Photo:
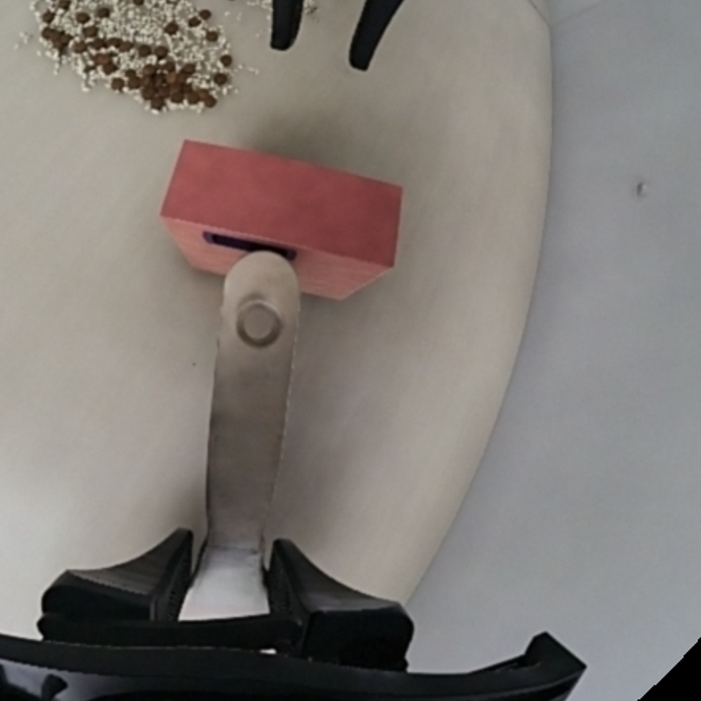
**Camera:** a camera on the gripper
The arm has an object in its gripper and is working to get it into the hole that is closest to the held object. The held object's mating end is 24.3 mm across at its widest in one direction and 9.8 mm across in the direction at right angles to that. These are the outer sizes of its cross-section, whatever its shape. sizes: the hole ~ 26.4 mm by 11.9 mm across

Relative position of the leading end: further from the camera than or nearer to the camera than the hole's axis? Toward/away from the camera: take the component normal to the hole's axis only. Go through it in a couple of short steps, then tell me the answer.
Leading end at (266, 251), hole at (249, 246)
Gap along the axis ≈ 2.6 mm
Pushed straight in, it lands at (268, 243)
Its miss has a component of 6.8 px nearer to the camera
Scale that way ≈ 0.81 px/mm
Offset = 6.8 / 0.81 = 8.4 mm
Answer: Nearer
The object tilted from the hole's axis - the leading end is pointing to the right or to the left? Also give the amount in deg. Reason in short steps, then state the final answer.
Leading end at (266, 251)
50 mm back along its center line: (249, 406)
If it were straight, that would be at (232, 406)
The difference has a component of 17.3 px to the right
At about 3.2 px/mm, that's 17.3 / 3.2 = 5.4 mm
Its tail end leans asin(5.4 / 50) = 6° that way, so its leading end points to the left
Answer: 6° left
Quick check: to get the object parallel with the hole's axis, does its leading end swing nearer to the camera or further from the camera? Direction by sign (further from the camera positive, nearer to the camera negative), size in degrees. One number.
5
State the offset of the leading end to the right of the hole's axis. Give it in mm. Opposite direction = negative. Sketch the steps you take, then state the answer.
Leading end at (266, 251), hole at (249, 246)
Gap along the axis ≈ 2.6 mm
Pushed straight in, it lands at (268, 243)
Its miss has a component of 18.0 px to the right
Scale that way ≈ 3.01 px/mm
Offset = 18.0 / 3.01 = 6.0 mm
Answer: 6.0
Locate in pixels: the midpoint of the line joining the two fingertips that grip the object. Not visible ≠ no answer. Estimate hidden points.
(231, 558)
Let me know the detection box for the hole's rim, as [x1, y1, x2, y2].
[210, 233, 288, 258]
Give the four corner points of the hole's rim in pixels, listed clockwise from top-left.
(210, 233), (288, 250), (285, 258), (213, 243)
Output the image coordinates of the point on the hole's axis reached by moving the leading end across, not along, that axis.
(247, 253)
